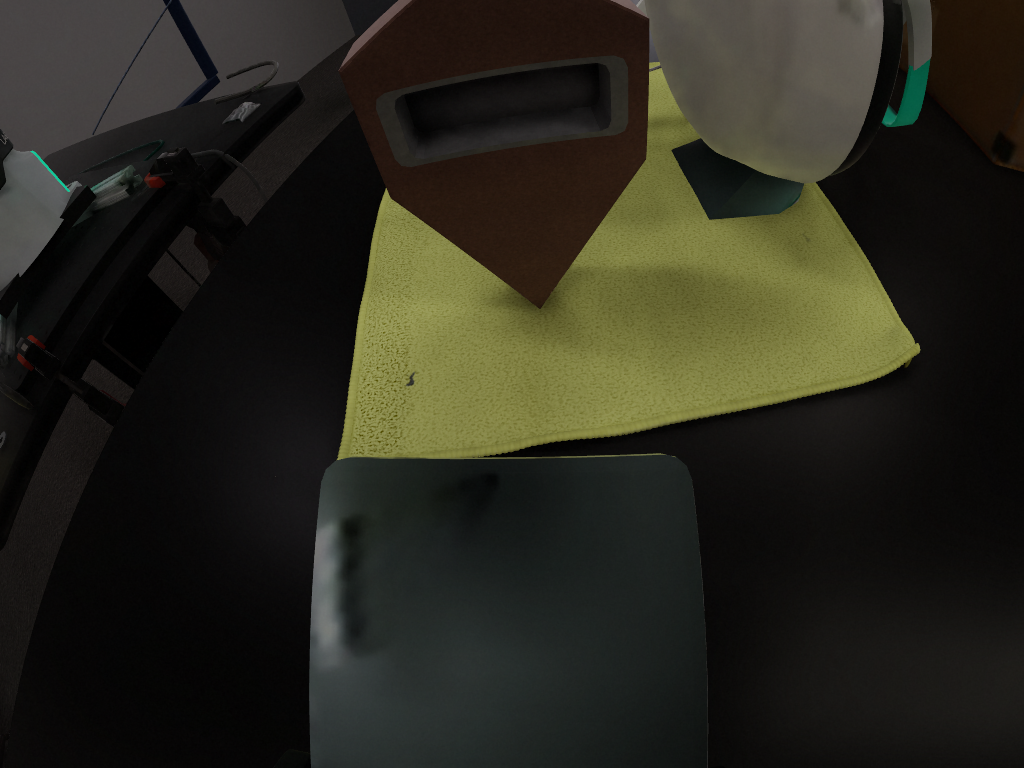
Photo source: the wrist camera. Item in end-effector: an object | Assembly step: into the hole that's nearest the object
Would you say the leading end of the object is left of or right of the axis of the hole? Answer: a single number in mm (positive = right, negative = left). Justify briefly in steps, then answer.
Leading end at (506, 469), hole at (505, 110)
Gap along the axis ≈ 126.0 mm
Pushed straight in, it lands at (483, 135)
Its miss has a component of 24.1 px left
Scale that way ≈ 2.78 px/mm
Offset = 24.1 / 2.78 = 8.7 mm
Final answer: -8.7

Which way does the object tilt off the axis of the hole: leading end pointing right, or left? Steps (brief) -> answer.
Leading end at (506, 469)
50 mm back along its center line: (508, 714)
If it were straight, that would be at (525, 717)
The difference has a component of 17.8 px left
At about 5.36 px/mm, that's 17.8 / 5.36 = 3.3 mm
Its back end leans asin(3.3 / 50) = 4° that way, so its leading end points right
Final answer: Right

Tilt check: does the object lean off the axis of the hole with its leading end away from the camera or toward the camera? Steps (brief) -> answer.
If it were straight, the object would be seen about 70° from end-on
It's seen about 74° from end-on
Its back end leans 74 - 70 = 4° away from the camera, so its leading end points toward the camera
Final answer: Toward

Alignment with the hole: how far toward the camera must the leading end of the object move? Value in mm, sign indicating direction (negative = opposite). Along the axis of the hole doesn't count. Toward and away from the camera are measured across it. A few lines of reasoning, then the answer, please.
Leading end at (506, 469), hole at (505, 110)
Gap along the axis ≈ 126.0 mm
Pushed straight in, it lands at (483, 135)
Its miss has a component of 23.8 px away from the camera
Scale that way ≈ 2.31 px/mm
Offset = 23.8 / 2.31 = 10.3 mm
Final answer: 10.3

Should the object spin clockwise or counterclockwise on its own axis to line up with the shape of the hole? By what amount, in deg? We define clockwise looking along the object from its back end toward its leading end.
Counterclockwise, 8°

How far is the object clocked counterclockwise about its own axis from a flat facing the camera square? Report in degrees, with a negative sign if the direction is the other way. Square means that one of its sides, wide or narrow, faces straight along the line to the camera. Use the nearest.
1
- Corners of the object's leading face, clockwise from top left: (329, 451), (682, 447), (651, 479), (364, 482)
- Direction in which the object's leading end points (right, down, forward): [-0.01, -0.90, 0.44]
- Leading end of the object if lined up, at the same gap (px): (548, 447)
